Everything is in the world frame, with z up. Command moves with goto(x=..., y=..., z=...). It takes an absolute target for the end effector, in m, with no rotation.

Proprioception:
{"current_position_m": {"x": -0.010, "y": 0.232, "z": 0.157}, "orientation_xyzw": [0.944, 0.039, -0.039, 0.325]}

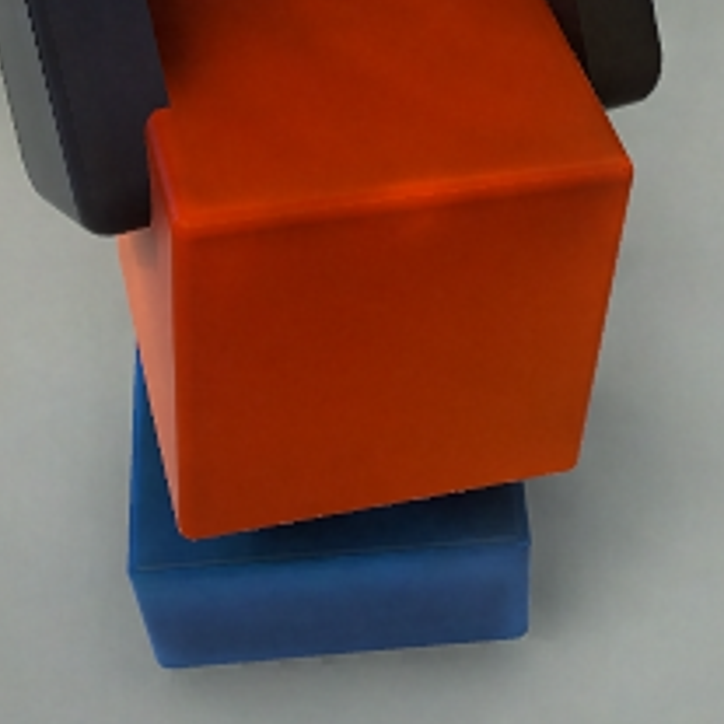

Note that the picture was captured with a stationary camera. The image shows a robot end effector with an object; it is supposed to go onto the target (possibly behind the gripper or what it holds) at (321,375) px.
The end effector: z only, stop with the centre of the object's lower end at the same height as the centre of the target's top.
goto(x=-0.010, y=0.232, z=0.151)
